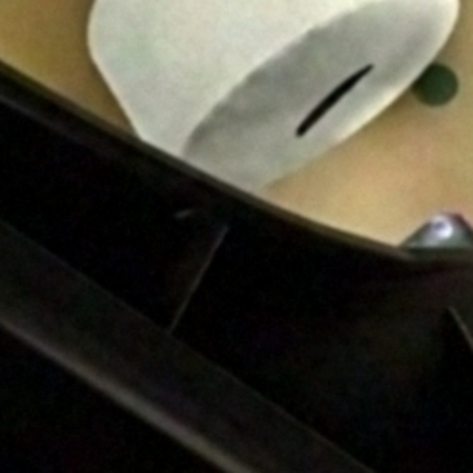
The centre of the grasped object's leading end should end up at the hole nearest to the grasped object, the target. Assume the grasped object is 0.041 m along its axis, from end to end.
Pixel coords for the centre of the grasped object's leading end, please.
(417, 230)
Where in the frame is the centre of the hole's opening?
(328, 103)
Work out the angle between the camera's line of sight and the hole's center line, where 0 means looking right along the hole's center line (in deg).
73°
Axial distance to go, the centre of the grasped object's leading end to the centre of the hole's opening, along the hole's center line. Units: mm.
33 mm
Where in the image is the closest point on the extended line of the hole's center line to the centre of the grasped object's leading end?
(418, 228)
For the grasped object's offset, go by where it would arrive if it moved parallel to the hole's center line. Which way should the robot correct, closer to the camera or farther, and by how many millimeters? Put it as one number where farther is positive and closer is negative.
-4 mm
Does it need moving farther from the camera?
No.
